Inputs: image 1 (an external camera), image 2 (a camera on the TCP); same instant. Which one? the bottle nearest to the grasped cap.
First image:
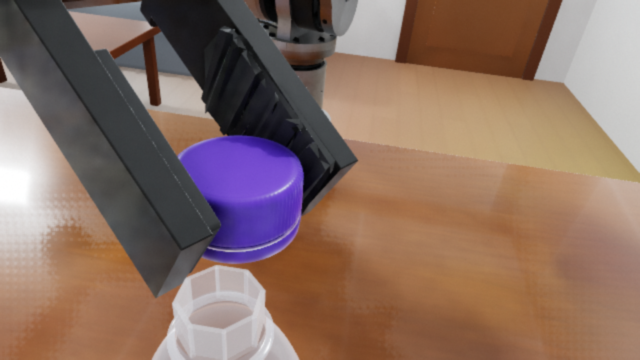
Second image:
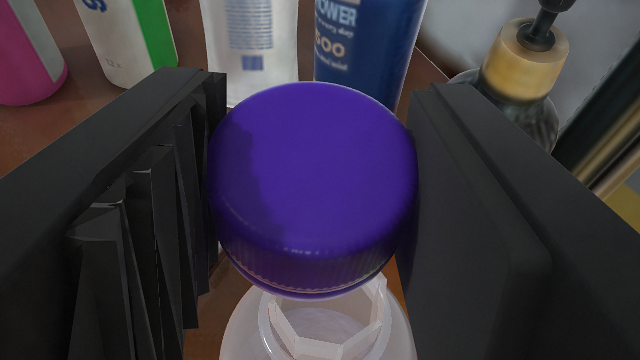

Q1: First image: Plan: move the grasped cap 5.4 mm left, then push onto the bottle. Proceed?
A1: Yes. It's already straight, so go ahead.
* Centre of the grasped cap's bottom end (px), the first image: (239,220)
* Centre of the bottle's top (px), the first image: (220,296)
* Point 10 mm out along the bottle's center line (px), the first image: (218,269)
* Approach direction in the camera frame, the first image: [-0.09, 0.83, 0.55]
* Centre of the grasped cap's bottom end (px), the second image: (309,214)
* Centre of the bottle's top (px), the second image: (328,290)
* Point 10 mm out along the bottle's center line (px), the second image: (331,271)
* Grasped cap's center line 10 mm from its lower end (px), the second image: (311,180)
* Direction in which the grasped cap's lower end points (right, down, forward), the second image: [-0.06, 0.55, 0.83]
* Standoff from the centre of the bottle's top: 25.9 mm
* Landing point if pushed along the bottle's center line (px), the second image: (306,276)
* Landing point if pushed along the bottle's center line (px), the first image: (240,293)
